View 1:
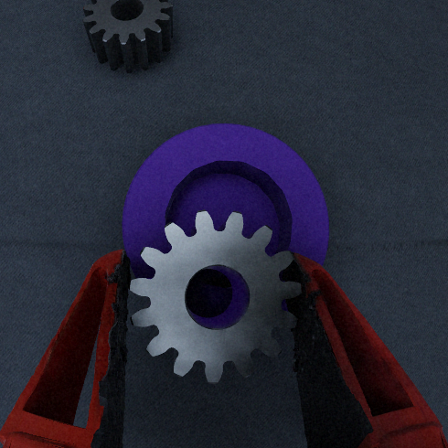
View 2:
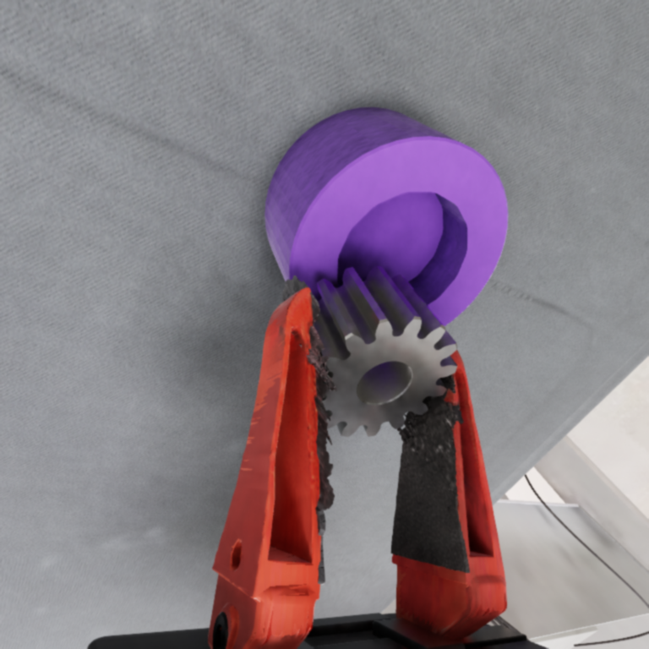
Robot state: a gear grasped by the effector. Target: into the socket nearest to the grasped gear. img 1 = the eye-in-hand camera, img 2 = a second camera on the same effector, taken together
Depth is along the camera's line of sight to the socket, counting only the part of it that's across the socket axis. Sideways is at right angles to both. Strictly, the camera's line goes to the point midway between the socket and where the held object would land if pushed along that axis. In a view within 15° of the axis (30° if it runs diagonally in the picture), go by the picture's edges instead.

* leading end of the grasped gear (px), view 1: (208, 293)
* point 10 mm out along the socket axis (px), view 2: (418, 277)
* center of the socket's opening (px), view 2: (404, 261)
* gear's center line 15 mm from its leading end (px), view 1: (213, 295)
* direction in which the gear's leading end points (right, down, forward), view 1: [0.05, 0.20, 0.98]
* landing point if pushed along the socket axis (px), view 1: (206, 292)
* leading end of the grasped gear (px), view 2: (353, 326)
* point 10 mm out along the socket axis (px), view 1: (235, 217)
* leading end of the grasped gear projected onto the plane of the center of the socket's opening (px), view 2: (346, 314)
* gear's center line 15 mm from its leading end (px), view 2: (370, 357)
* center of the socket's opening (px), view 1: (230, 222)

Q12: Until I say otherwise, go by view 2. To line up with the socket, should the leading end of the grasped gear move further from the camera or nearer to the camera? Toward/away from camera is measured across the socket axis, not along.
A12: nearer
